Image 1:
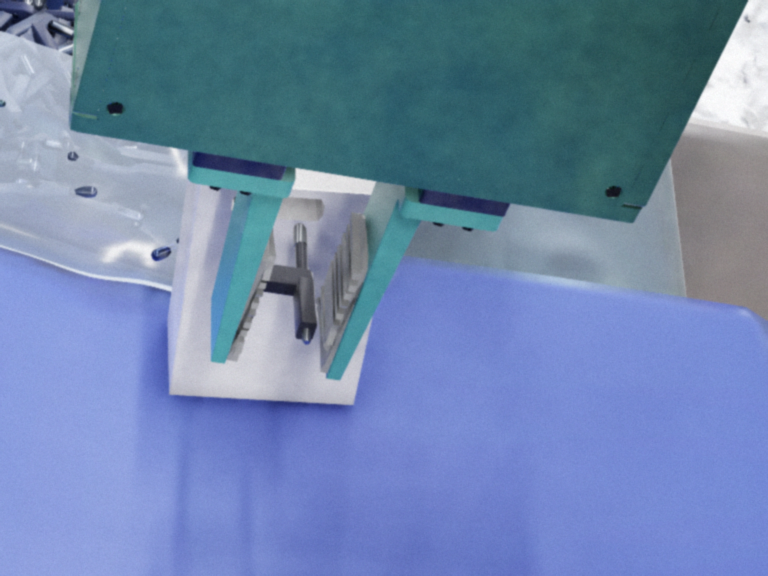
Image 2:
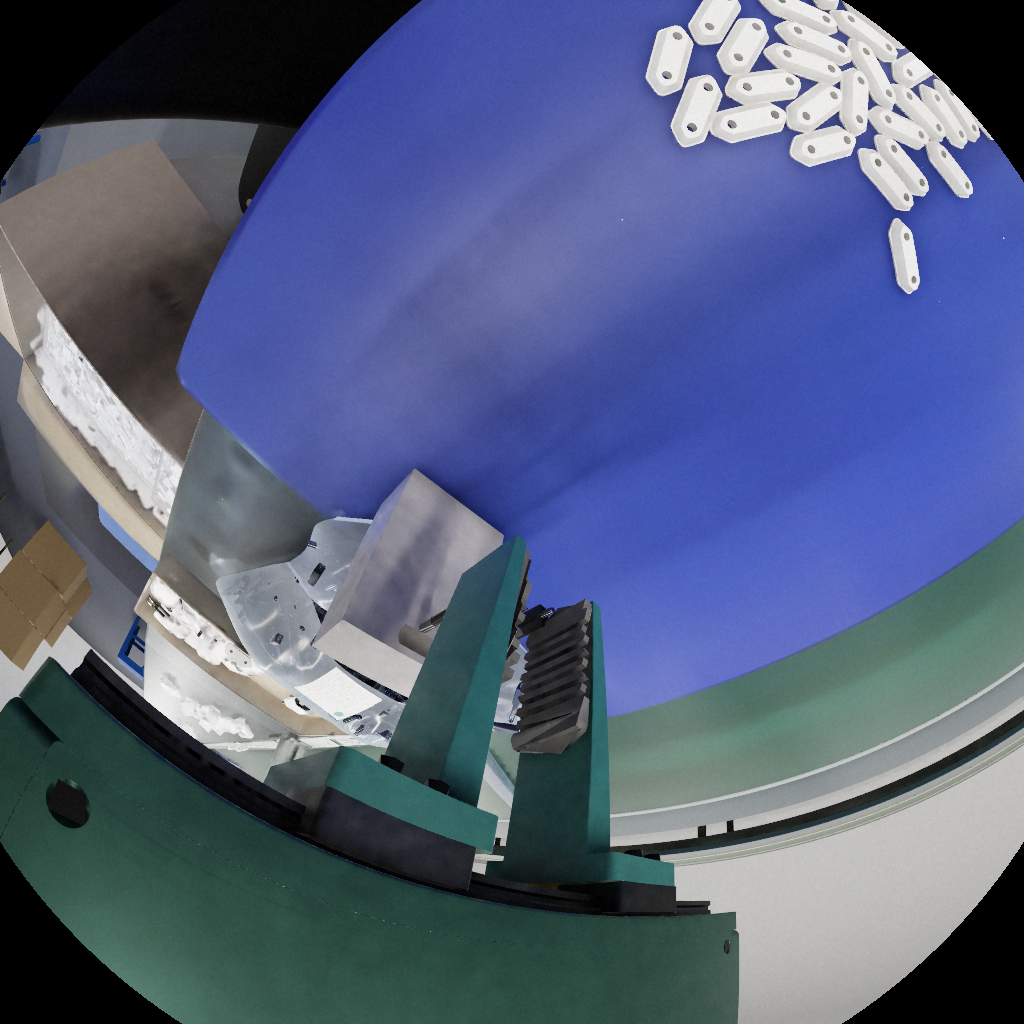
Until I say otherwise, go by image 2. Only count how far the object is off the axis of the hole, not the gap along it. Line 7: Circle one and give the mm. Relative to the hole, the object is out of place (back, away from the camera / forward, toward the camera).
Back, away from the camera, 3.9 mm
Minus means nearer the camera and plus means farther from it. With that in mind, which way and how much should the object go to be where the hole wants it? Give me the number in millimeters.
-3.9 mm
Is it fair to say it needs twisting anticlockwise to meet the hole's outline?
Yes
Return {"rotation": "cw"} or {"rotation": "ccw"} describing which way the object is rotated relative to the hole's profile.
{"rotation": "cw"}
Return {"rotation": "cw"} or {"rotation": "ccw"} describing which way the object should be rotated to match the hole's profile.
{"rotation": "ccw"}
